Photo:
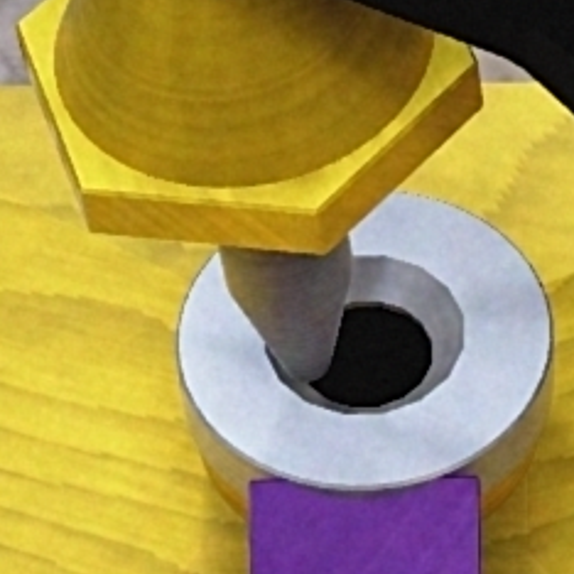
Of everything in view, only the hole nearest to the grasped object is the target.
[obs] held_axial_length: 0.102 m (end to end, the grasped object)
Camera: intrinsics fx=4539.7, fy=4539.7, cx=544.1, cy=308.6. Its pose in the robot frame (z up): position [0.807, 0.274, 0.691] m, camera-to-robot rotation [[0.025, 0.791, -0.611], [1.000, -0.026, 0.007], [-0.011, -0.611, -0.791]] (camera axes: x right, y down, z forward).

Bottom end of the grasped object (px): [307, 363]
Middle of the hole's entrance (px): [364, 334]
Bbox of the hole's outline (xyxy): [272, 261, 456, 408]
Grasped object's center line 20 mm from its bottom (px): [275, 201]
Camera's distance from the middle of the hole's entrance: 36.0 cm
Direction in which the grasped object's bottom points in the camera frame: [0.08, 0.62, 0.78]
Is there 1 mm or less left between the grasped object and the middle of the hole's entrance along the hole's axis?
Yes
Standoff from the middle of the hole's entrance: 1 mm
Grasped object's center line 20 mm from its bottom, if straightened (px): [293, 203]
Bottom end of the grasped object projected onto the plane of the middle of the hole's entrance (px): [308, 368]
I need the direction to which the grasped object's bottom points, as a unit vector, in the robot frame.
[0.02, 0.07, -1.00]
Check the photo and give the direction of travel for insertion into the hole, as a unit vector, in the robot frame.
[0.00, 0.00, -1.00]
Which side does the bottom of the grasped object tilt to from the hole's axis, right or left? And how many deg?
4 degrees right
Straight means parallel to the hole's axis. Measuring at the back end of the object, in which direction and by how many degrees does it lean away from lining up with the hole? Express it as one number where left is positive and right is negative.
+4°
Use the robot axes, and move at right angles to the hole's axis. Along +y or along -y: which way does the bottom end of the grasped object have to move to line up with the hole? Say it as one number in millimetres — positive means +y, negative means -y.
4
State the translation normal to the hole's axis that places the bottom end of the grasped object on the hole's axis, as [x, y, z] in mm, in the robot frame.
[-3.3, 4.4, 0.0]
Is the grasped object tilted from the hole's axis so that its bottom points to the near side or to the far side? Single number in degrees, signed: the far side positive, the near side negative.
-1
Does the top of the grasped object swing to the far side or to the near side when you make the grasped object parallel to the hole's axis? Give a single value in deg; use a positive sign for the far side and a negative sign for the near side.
-1
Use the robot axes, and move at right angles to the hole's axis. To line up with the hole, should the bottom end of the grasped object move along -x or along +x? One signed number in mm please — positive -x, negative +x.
3
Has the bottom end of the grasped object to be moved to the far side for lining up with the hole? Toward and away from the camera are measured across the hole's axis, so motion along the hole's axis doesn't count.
Yes
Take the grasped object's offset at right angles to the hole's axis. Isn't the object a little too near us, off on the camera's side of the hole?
Yes
